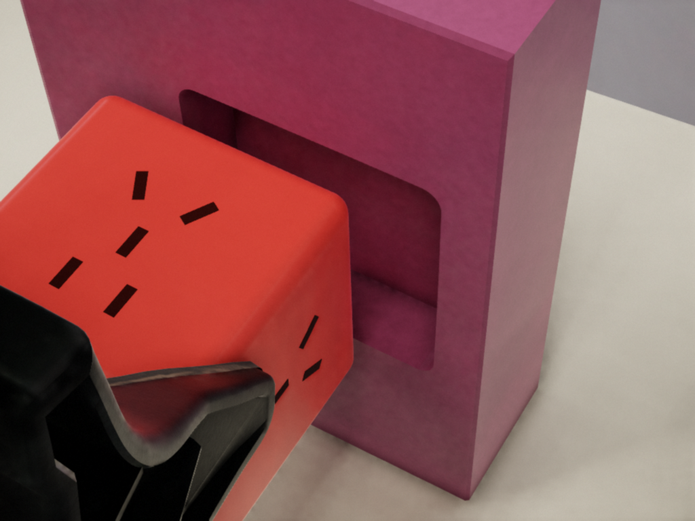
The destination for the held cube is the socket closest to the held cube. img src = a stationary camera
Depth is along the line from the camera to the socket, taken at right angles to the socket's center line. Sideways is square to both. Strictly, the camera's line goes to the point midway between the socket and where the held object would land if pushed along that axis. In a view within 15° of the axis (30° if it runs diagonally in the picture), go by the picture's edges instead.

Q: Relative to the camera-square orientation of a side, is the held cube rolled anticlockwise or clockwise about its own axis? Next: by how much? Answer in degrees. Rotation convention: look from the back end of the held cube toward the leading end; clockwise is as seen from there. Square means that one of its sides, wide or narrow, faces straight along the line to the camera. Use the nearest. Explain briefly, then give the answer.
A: Across its leading end, its midline runs from x=132, y=177 to x=354, y=281
Square to the camera, that would run from x=135, y=142 to x=342, y=311
So it's rolled about 28° anticlockwise
Answer: 28° anticlockwise

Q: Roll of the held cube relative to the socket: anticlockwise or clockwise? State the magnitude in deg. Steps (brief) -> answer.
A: Across its leading end, its midline runs from x=132, y=177 to x=354, y=281
Matched to the socket, that would run from x=132, y=178 to x=354, y=280
So it's rolled about 1° clockwise
Answer: 1° clockwise

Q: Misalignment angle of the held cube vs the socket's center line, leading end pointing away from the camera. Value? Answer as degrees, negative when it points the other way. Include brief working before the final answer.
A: Leading end at x=239, y=227
30 mm back along its center line: x=158, y=326
If it were straight, that would be at x=158, y=324
The difference has a component of 1.2 px further from the camera
At about 2.02 px/mm, that's 1.2 / 2.02 = 0.6 mm
Its back end leans asin(0.6 / 30) = 1° that way, so its leading end points nearer to the camera
Answer: -1

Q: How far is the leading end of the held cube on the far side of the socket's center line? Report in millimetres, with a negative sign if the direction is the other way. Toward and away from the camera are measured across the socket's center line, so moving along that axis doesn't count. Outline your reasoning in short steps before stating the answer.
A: Leading end at x=239, y=227, socket at x=310, y=236
Gap along the axis ≈ 4.3 mm
Pushed straight in, it lands at x=250, y=214
Its miss has a component of 21.2 px further from the camera
Scale that way ≈ 2.38 px/mm
Offset = 21.2 / 2.38 = 8.9 mm
Answer: +8.9

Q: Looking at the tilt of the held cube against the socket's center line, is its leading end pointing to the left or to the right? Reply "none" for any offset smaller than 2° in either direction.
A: none
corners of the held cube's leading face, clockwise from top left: x=111, y=86, x=351, y=194, x=356, y=356, x=150, y=254
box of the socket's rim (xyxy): [176, 82, 442, 376]
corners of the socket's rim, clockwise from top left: x=176, y=82, x=442, y=196, x=433, y=376, x=207, y=268
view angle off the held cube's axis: 61°
